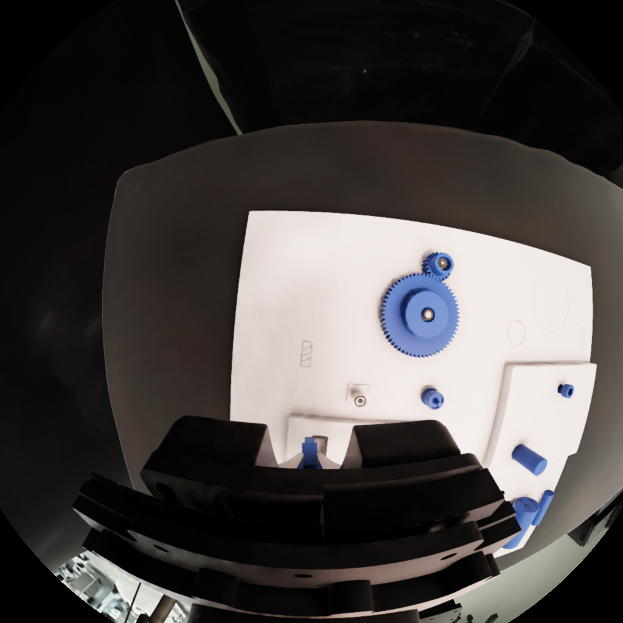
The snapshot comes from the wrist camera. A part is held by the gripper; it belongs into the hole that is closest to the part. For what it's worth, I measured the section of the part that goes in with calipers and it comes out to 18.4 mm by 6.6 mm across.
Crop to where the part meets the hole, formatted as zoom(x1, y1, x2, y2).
zoom(260, 400, 370, 510)
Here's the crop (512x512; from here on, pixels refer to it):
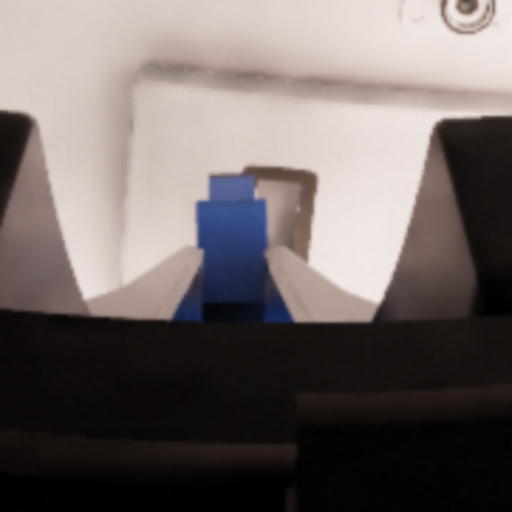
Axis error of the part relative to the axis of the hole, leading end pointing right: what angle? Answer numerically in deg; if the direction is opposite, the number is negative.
-6
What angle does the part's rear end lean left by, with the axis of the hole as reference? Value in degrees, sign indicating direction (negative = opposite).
-6
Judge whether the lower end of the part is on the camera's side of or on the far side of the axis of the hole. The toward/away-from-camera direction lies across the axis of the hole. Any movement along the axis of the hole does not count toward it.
Camera's side
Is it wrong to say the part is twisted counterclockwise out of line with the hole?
No
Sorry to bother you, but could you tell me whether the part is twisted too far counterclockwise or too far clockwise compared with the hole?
Counterclockwise
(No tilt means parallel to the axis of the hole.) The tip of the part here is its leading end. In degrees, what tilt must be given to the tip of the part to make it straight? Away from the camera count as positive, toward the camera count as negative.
+4°
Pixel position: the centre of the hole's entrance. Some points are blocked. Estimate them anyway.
[273, 231]
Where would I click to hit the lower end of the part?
[233, 225]
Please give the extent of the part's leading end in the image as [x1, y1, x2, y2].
[208, 172, 257, 274]
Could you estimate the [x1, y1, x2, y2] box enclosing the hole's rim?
[245, 178, 302, 281]
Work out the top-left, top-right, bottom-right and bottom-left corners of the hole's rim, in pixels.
[256, 178], [302, 183], [290, 281], [245, 276]
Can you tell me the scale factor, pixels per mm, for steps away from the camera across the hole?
5.1
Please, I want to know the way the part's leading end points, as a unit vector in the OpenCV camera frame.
[-0.01, -0.04, 1.00]
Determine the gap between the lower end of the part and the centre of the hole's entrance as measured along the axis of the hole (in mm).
21.0 mm
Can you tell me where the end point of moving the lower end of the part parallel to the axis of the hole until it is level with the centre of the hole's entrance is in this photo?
[245, 166]
